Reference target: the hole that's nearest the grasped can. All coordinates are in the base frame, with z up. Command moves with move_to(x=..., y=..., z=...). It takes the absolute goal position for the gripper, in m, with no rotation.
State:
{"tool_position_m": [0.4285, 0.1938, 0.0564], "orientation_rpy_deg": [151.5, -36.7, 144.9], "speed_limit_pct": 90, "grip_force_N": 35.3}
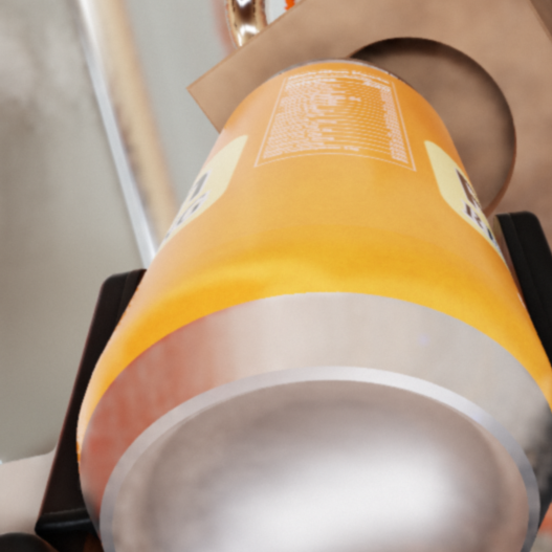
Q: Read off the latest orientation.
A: [151.5, -36.7, 144.9]
